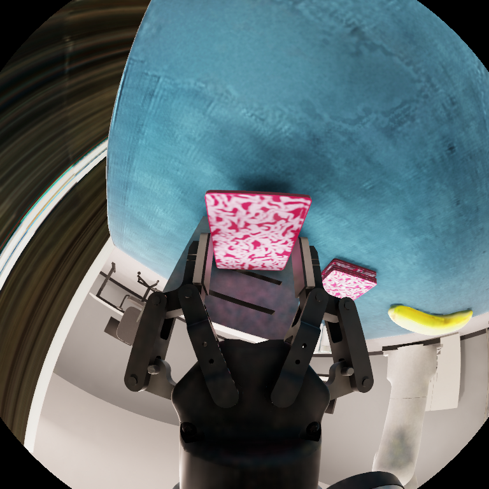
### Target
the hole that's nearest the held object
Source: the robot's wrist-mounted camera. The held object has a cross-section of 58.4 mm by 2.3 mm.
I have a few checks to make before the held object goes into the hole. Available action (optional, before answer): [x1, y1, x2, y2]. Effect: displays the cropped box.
[190, 190, 330, 330]
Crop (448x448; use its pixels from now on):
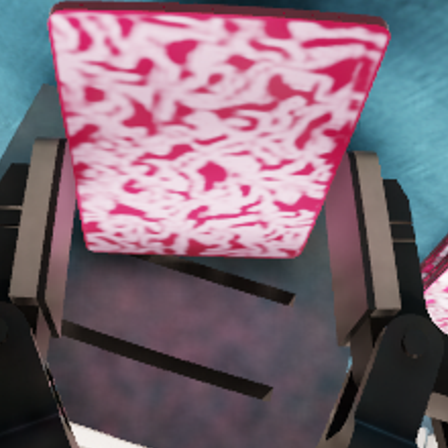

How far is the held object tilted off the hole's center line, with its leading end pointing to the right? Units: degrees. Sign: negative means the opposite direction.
4

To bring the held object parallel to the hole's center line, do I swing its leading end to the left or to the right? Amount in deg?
Left, 4°

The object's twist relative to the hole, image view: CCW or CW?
CCW

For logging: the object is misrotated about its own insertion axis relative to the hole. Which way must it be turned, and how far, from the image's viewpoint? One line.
clockwise 16 degrees

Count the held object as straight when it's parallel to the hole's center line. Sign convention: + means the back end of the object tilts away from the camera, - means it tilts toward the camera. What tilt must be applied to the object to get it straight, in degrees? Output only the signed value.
+2

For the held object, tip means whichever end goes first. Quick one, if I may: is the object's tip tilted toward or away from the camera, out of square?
Away

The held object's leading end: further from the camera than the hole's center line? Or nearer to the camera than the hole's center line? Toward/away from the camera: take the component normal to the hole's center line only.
Further

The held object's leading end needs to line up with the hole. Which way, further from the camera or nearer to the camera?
Nearer
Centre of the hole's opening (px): [191, 268]
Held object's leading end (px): [193, 252]
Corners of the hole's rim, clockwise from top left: [92, 228], [296, 294], [292, 307], [86, 241]
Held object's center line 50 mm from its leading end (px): [207, 145]
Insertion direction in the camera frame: [-0.11, 0.55, 0.82]
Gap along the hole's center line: 5 mm
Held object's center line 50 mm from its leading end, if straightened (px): [226, 143]
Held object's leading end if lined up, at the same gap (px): [193, 261]
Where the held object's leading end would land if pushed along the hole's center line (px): [191, 259]
